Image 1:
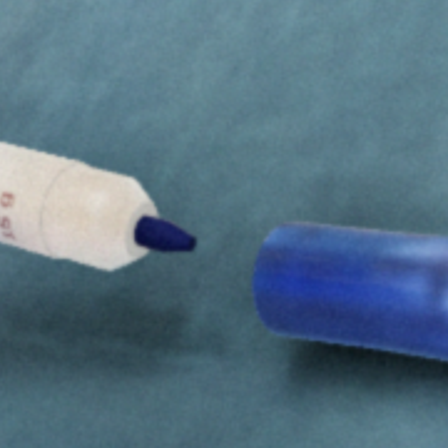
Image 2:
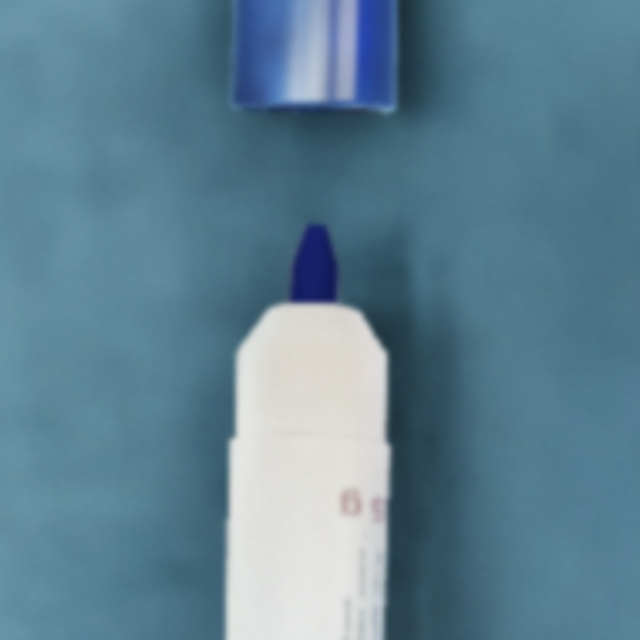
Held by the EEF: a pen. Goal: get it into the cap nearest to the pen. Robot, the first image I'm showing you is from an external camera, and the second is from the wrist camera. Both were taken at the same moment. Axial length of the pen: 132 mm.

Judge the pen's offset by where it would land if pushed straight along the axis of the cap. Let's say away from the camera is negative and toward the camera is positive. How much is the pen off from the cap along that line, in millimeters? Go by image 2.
+7.4 mm
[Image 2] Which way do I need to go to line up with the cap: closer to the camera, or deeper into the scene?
Deeper into the scene.
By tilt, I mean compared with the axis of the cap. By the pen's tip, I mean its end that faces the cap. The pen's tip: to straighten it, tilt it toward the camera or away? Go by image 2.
Toward, by 16°.
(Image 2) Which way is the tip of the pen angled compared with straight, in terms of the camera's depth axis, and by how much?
Away from the camera, 16°
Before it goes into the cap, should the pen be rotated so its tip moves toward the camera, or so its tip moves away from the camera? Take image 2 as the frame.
It should be rotated so its tip moves toward the camera.
